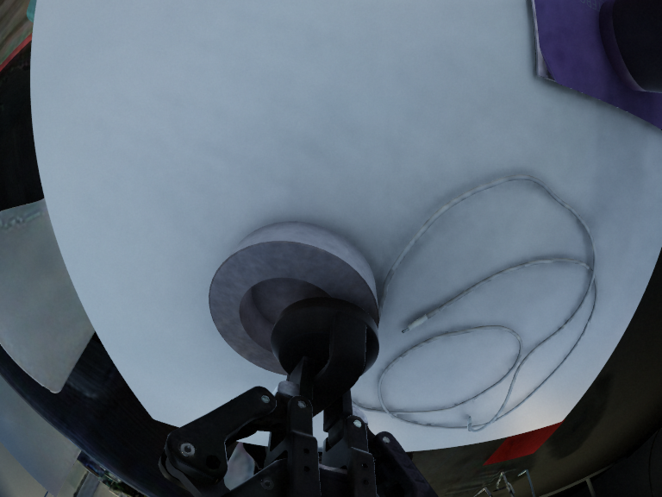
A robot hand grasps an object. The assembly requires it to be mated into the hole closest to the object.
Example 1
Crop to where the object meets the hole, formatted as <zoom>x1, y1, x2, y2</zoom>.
<zoom>170, 217, 450, 497</zoom>
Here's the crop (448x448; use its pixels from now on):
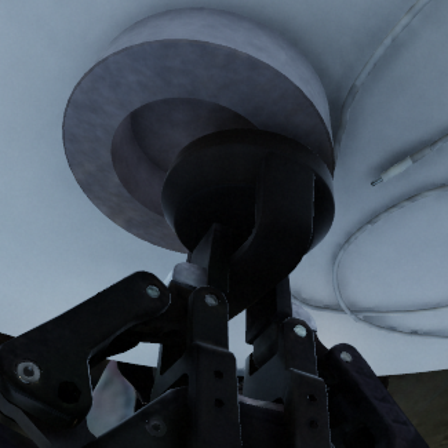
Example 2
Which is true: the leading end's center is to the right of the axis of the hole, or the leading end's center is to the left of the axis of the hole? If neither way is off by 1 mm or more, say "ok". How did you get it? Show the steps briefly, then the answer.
Leading end at (249, 193), hole at (192, 168)
Gap along the axis ≈ 2.9 mm
Pushed straight in, it lands at (249, 189)
Its miss has a component of 60.9 px right
Scale that way ≈ 2.18 px/mm
Offset = 60.9 / 2.18 = 27.9 mm
Answer: right
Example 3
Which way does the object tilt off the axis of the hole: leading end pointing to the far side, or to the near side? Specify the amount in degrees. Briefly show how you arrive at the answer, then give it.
Leading end at (249, 193)
50 mm back along its center line: (237, 282)
If it were straight, that would be at (238, 281)
The difference has a component of 1.2 px to the far side
At about 1.48 px/mm, that's 1.2 / 1.48 = 0.8 mm
Its rear end leans asin(0.8 / 50) = 1° that way, so its leading end points to the near side
Answer: 1° to the near side
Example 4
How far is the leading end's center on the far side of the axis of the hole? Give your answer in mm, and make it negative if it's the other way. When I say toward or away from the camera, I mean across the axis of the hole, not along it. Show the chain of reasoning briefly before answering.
Leading end at (249, 193), hole at (192, 168)
Gap along the axis ≈ 2.9 mm
Pushed straight in, it lands at (249, 189)
Its miss has a component of 8.7 px to the far side
Scale that way ≈ 1.59 px/mm
Offset = 8.7 / 1.59 = 5.5 mm
Answer: 5.5
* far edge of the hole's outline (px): (184, 224)
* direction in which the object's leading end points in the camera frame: [0.08, -0.44, 0.89]
